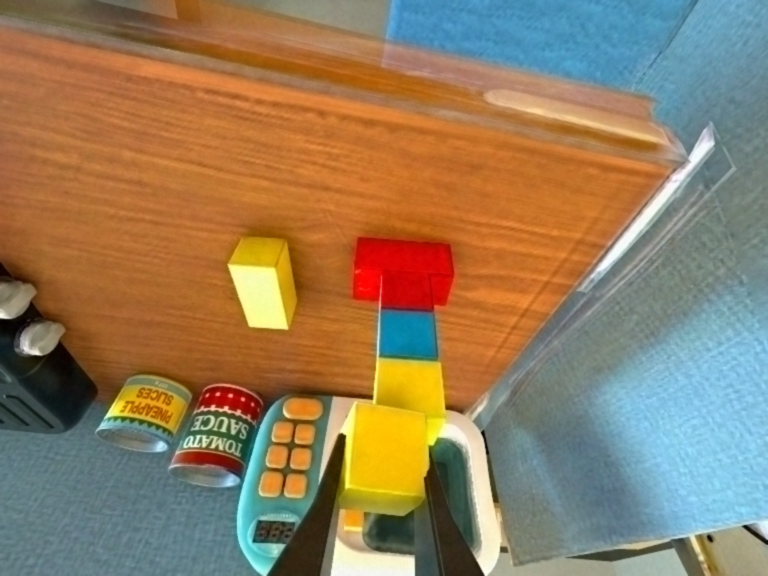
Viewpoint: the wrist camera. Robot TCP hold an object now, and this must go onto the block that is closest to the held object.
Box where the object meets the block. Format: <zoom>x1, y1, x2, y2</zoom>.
<zoom>240, 300, 480, 540</zoom>
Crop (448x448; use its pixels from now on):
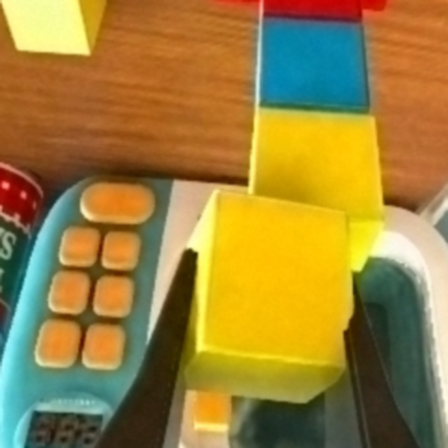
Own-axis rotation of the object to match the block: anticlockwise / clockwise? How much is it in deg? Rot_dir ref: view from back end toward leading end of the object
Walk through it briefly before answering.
Across its leading end, its midline runs from (199, 216) to (327, 237)
Matched to the block, that would run from (198, 222) to (330, 231)
So it's rolled about 12° clockwise
Answer: Anticlockwise, 12°
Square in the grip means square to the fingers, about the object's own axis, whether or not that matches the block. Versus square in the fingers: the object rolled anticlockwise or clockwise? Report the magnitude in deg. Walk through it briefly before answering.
Across its leading end, its midline runs from (199, 216) to (327, 237)
Square in the fingers, that would run from (198, 222) to (330, 231)
So it's rolled about 12° clockwise
Answer: Clockwise, 12°
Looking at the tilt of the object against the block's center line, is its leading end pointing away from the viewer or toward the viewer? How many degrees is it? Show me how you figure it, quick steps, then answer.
If it were straight, the object would be seen about 66° from end-on
It's seen about 67° from end-on
Its back end leans 67 - 66 = 1° away from the viewer, so its leading end points toward the viewer
Answer: Toward, 1°
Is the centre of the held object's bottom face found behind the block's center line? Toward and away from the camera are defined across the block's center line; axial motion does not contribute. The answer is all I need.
No
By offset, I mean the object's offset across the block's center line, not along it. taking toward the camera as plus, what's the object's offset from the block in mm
+17.0 mm
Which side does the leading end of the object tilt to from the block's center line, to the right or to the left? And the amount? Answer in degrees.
0°
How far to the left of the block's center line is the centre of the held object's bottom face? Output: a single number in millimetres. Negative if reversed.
10.6
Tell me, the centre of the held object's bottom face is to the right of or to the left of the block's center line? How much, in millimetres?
Left, 10.6 mm
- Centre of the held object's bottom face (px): (264, 226)
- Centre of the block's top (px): (310, 245)
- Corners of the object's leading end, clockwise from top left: (215, 185), (351, 209), (306, 261), (186, 242)
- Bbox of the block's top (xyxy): [243, 213, 386, 273]
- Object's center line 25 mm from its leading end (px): (258, 354)
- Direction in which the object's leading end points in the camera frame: [0.04, -0.71, 0.70]
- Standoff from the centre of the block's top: 3.3 mm
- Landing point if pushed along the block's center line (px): (265, 212)
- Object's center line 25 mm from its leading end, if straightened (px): (259, 353)
